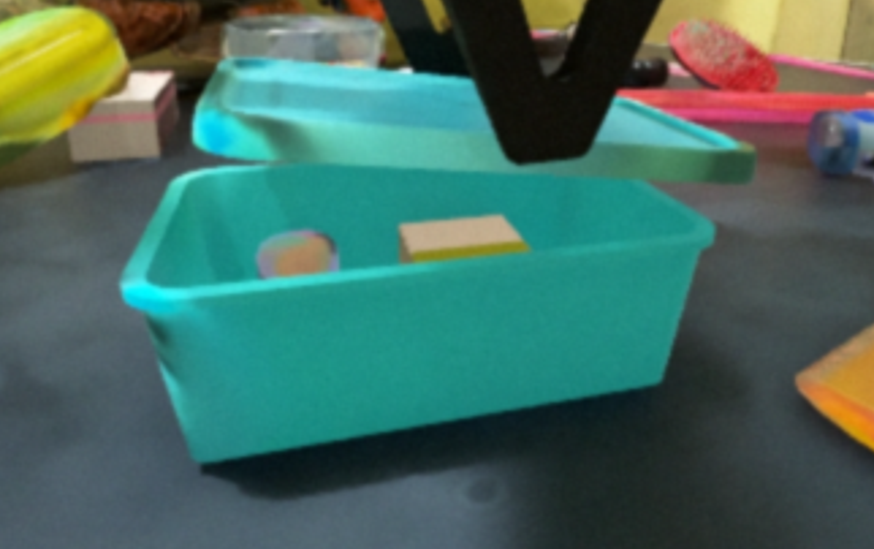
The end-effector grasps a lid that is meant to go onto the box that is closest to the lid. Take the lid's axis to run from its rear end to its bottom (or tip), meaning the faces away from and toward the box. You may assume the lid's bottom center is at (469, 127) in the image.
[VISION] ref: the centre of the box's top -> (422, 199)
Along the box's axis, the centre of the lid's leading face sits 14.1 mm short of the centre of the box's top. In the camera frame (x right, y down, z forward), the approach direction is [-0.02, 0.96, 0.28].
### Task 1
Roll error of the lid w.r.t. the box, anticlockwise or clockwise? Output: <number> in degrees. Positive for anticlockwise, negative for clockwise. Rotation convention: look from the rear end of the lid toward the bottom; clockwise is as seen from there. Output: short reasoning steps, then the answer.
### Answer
Across its bottom, its midline runs from (206, 108) to (677, 142)
Matched to the box, that would run from (206, 107) to (679, 143)
So it's rolled about 1° anticlockwise
Answer: 1
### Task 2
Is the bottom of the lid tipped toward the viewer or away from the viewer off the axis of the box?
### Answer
Toward
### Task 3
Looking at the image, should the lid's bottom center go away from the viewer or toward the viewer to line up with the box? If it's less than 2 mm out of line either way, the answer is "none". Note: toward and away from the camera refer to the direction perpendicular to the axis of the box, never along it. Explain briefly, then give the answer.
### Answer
Bottom at (469, 127), box at (422, 199)
Gap along the axis ≈ 14.1 mm
Pushed straight on, it lands at (468, 187)
Its miss has a component of 11.9 px away from the viewer
Scale that way ≈ 1.52 px/mm
Offset = 11.9 / 1.52 = 7.8 mm
Answer: Toward
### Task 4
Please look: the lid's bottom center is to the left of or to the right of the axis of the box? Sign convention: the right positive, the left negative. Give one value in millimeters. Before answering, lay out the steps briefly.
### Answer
Bottom at (469, 127), box at (422, 199)
Gap along the axis ≈ 14.1 mm
Pushed straight on, it lands at (468, 187)
Its miss has a component of 45.8 px to the right
Scale that way ≈ 4.49 px/mm
Offset = 45.8 / 4.49 = 10.2 mm
Answer: 10.2
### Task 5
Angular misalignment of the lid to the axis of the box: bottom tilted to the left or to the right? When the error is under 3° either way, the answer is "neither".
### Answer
Left
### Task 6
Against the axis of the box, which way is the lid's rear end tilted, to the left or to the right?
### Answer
Right
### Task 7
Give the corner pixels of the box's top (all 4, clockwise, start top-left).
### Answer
(176, 169), (584, 144), (741, 238), (101, 308)
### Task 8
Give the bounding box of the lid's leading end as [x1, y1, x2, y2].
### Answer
[184, 79, 777, 186]
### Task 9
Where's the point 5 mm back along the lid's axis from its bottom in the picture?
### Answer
(472, 105)
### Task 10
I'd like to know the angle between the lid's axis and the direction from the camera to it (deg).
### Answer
78°
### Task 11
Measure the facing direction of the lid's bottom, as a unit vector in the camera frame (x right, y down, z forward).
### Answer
[-0.14, 0.96, 0.24]
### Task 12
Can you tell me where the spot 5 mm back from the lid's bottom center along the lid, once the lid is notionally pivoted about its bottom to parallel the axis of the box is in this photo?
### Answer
(469, 105)
